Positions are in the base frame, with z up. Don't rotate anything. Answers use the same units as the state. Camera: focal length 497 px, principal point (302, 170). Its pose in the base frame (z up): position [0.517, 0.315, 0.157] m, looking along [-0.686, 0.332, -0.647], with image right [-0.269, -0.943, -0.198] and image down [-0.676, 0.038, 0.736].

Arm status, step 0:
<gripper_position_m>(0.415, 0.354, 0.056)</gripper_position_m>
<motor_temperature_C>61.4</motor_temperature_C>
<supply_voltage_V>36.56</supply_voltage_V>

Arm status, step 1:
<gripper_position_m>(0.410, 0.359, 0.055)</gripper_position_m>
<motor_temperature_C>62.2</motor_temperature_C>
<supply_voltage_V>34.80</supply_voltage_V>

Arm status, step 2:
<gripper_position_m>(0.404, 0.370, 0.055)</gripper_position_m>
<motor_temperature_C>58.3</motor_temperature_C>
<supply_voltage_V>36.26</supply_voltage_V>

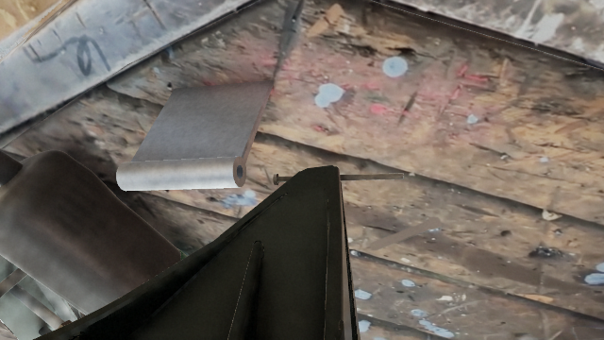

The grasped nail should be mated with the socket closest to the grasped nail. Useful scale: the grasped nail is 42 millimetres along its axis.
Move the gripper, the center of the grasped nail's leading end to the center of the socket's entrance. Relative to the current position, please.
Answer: (0.000, 0.014, -0.004)

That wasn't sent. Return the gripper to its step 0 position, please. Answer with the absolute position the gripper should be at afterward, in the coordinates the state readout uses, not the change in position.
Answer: (0.415, 0.354, 0.056)
